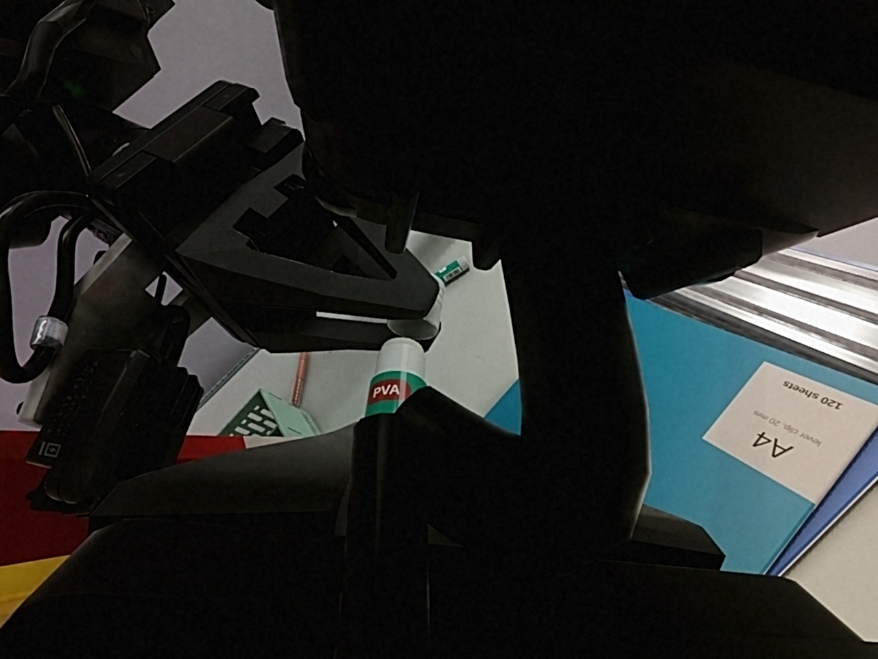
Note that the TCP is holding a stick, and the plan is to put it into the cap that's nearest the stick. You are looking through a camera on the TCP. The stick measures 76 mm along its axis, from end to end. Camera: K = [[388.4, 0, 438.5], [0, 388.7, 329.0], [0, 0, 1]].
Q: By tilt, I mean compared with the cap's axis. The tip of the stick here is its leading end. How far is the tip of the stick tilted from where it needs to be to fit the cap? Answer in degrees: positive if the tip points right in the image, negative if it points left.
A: -4.6°
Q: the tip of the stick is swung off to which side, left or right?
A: left
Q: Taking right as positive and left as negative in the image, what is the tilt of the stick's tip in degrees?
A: -4.6°
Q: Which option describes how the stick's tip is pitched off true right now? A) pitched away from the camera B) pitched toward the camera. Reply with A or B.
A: A
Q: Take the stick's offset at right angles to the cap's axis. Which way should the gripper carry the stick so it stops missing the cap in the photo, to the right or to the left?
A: It should carry it to the right.
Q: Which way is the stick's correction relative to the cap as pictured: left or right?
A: Right
